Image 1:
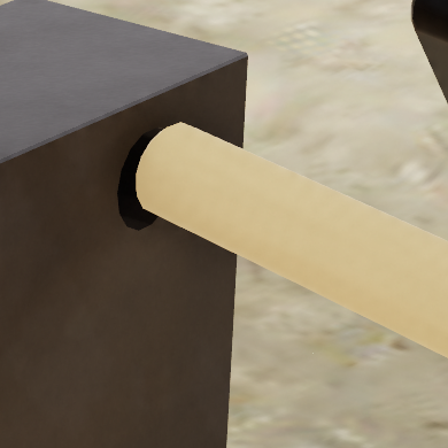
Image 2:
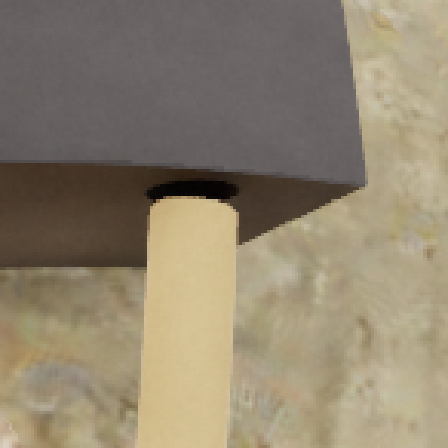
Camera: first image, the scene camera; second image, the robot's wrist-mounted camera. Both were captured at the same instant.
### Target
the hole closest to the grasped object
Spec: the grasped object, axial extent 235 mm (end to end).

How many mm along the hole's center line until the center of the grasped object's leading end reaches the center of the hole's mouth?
2.9 mm
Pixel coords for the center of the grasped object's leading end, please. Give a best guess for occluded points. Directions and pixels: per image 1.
(160, 164)
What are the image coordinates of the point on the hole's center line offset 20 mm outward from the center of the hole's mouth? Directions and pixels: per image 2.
(202, 307)
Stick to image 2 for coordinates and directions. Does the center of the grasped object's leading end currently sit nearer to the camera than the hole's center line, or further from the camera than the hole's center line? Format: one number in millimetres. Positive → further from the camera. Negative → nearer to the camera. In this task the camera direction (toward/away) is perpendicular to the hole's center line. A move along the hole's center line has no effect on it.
-3.7
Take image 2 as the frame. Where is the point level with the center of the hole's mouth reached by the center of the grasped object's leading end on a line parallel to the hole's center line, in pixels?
(192, 186)
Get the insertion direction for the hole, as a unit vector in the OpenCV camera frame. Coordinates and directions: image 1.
[-0.83, -0.22, 0.51]
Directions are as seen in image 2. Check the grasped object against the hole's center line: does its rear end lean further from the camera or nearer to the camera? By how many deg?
further, 5°
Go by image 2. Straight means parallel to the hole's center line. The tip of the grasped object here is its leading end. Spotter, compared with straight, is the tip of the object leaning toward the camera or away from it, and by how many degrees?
Toward the camera, 5°
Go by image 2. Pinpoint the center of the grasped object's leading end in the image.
(193, 203)
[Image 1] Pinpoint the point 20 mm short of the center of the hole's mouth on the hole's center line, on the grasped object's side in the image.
(262, 210)
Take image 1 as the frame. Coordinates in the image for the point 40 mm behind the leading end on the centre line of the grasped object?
(384, 261)
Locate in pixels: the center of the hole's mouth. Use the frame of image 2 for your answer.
(193, 192)
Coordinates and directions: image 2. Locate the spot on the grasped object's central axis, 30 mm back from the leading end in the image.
(192, 383)
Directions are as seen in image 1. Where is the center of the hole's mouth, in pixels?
(148, 178)
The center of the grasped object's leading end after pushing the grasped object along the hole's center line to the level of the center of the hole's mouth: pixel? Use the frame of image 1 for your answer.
(143, 159)
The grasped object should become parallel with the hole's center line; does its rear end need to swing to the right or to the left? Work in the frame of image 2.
right
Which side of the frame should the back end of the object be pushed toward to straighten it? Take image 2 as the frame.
Right
